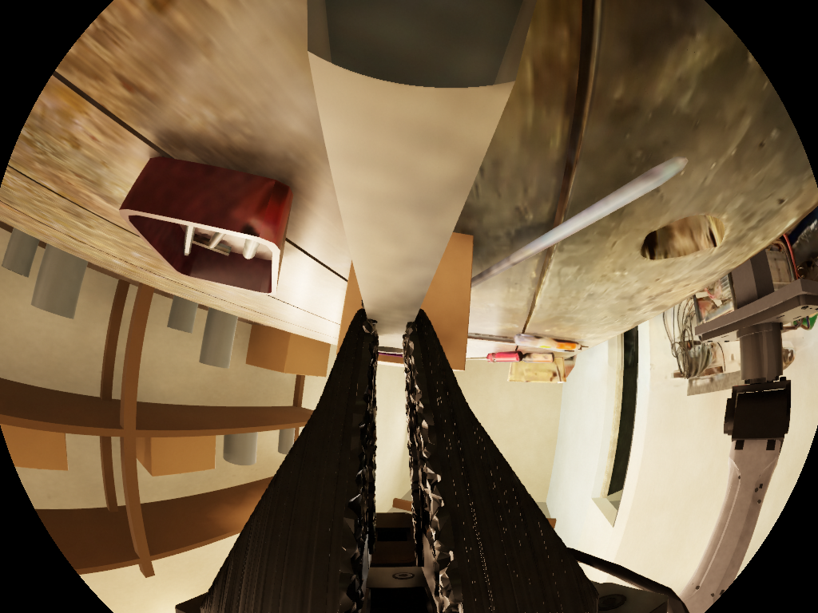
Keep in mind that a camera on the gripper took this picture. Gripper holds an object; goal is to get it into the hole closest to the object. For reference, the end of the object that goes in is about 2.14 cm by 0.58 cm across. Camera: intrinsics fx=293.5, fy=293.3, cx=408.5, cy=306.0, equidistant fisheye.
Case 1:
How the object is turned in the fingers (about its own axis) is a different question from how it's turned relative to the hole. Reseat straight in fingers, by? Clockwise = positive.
-6°
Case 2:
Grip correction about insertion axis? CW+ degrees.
-6°
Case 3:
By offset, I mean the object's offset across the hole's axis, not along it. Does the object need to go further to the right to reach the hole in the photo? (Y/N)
Y
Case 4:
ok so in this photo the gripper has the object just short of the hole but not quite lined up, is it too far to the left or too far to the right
too far to the left
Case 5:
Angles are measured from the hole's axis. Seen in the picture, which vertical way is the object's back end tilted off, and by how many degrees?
Up, 3°
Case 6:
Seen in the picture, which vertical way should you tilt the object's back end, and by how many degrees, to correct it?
Down, 3°
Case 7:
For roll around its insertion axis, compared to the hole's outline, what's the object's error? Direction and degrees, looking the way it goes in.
Counterclockwise 2°
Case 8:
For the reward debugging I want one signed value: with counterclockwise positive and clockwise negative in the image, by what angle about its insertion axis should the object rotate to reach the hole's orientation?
-2°
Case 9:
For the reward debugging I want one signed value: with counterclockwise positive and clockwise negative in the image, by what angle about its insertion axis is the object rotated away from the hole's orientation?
2°
